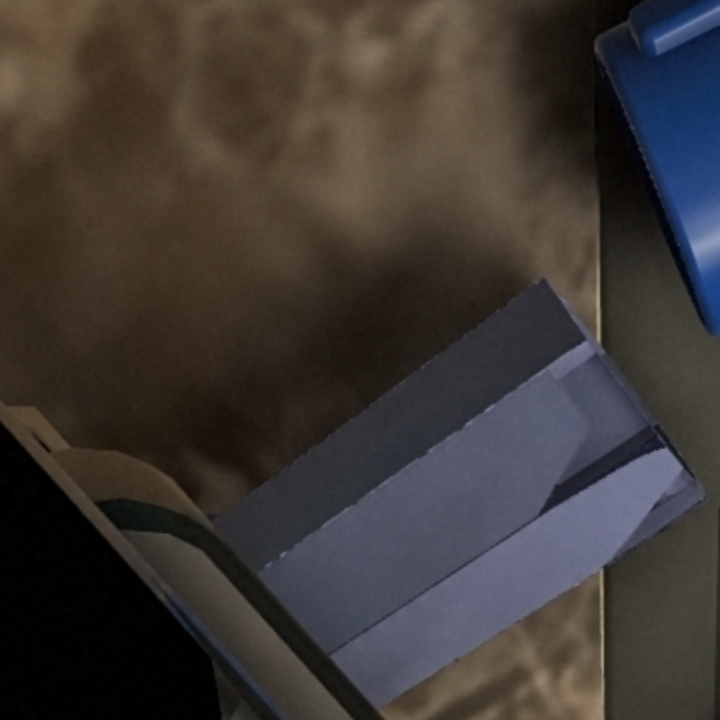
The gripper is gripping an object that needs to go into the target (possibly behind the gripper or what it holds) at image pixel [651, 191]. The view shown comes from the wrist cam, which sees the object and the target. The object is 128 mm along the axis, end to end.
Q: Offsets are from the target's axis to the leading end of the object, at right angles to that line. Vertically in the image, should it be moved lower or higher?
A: Higher
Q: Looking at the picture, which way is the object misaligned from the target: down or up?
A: Down
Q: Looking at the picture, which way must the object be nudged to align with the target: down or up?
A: Up
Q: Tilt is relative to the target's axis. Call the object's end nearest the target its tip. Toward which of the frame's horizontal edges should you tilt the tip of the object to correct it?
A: Toward the bottom edge
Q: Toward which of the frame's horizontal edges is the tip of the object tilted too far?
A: Toward the top edge
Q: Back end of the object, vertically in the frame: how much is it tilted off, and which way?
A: 13°, down
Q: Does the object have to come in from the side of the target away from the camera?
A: No
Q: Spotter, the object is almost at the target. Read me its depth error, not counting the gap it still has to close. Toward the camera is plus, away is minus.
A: +4 mm
